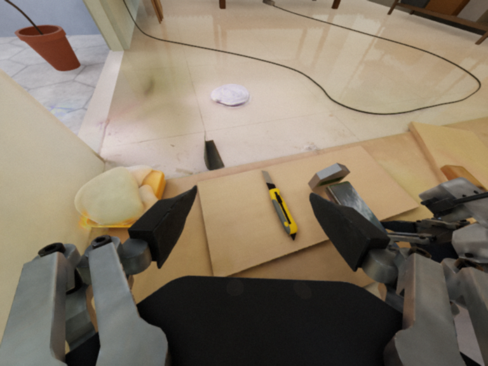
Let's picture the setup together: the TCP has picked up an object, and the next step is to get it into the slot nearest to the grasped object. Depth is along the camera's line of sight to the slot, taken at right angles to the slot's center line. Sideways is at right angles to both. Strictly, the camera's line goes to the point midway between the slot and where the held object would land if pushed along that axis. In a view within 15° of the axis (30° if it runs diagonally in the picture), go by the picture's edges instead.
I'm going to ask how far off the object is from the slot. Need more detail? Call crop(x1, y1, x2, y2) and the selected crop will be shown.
crop(280, 130, 380, 230)
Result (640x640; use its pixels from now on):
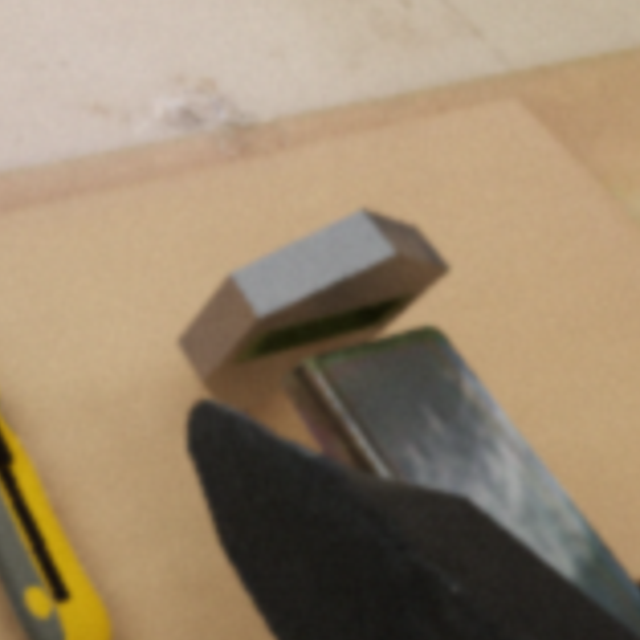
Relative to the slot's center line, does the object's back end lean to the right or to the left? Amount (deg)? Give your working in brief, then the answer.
Leading end at (355, 351)
50 mm back along its center line: (441, 473)
If it were straight, that would be at (442, 472)
The difference has a component of 1.0 px to the left
At about 3.32 px/mm, that's 1.0 / 3.32 = 0.3 mm
Its back end leans asin(0.3 / 50) = 0° that way
=> 0 degrees
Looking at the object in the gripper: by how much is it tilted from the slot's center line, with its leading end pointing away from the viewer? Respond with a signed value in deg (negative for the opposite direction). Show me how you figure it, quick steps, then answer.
If it were straight, the object would be seen about 75° from end-on
It's seen about 76° from end-on
Its back end leans 76 - 75 = 1° away from the viewer, so its leading end points toward the viewer
=> -1
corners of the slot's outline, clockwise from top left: (269, 332), (403, 297), (373, 325), (243, 360)
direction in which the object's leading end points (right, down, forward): [-0.30, -0.83, 0.48]
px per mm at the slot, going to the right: 2.9
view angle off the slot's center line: 73 degrees
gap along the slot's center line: 14.5 mm
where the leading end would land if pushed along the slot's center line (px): (332, 319)
